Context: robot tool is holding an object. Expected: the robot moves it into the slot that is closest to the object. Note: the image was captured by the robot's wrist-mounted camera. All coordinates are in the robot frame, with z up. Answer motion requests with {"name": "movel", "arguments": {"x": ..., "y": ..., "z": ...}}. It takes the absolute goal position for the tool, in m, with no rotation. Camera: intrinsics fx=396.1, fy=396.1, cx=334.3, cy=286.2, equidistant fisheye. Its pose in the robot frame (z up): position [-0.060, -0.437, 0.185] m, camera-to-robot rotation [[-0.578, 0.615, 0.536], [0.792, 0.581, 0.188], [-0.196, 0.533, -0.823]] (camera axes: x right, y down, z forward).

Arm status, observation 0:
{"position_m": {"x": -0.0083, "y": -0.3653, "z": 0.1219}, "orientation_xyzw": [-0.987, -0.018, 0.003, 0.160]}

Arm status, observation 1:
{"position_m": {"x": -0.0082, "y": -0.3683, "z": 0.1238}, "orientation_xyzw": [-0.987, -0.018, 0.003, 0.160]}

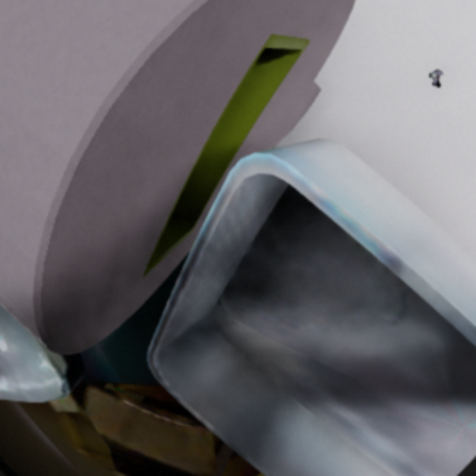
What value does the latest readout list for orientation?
[-0.987, -0.018, 0.003, 0.160]
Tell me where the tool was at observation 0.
{"x": -0.0083, "y": -0.3653, "z": 0.1219}
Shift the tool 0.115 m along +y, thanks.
{"name": "movel", "arguments": {"x": -0.0082, "y": -0.2533, "z": 0.1238}}
